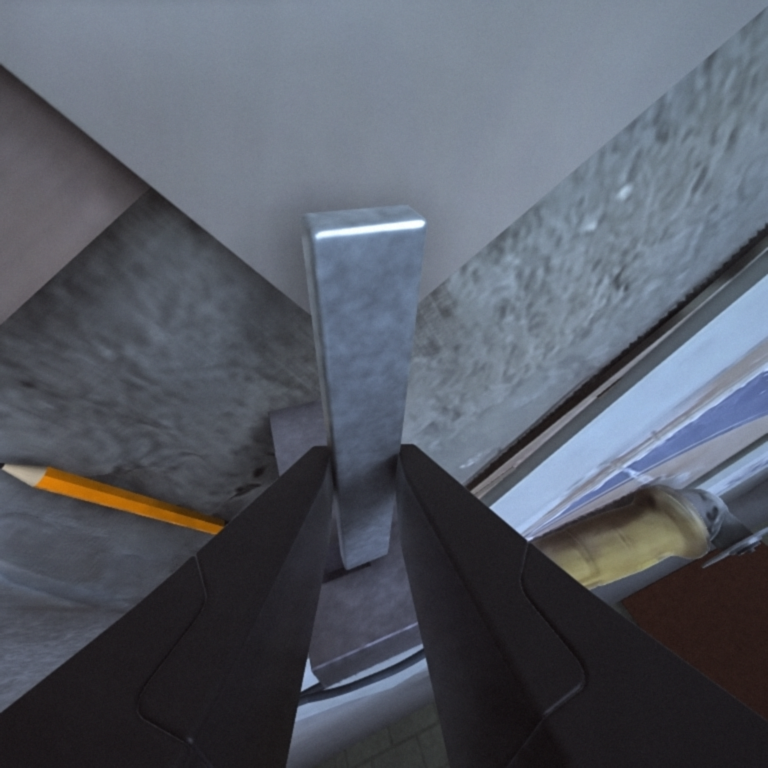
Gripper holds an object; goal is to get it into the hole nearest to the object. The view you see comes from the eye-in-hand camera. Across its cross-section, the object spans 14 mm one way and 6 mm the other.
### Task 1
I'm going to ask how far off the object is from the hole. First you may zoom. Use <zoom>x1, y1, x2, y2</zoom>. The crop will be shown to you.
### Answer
<zoom>270, 460, 440, 630</zoom>
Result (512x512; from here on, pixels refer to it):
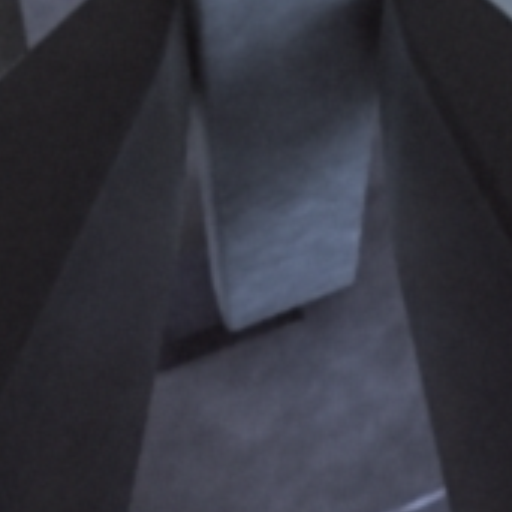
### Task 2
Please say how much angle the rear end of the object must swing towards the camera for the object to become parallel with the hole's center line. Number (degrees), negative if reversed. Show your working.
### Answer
If it were straight, the object would be seen about 21° from end-on
It's seen about 20° from end-on
Its rear end leans 21 - 20 = 1° closer to the camera, so its leading end points farther from the camera
=> -1
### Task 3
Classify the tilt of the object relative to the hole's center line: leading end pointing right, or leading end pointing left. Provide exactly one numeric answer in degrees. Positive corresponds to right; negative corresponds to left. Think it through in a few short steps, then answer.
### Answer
Leading end at (284, 281)
50 mm back along its center line: (283, 9)
If it were straight, that would be at (264, 2)
The difference has a component of 18.3 px right
At about 14.19 px/mm, that's 18.3 / 14.19 = 1.3 mm
Its rear end leans asin(1.3 / 50) = 1° that way, so its leading end points left
=> -1
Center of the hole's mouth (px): (224, 292)
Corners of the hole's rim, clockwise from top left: (126, 274), (293, 215), (324, 310), (147, 377)
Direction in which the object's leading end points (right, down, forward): [-0.04, 0.72, 0.69]
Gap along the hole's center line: 2.2 mm
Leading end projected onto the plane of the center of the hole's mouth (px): (284, 289)
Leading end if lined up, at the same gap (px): (223, 283)
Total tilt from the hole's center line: 2°
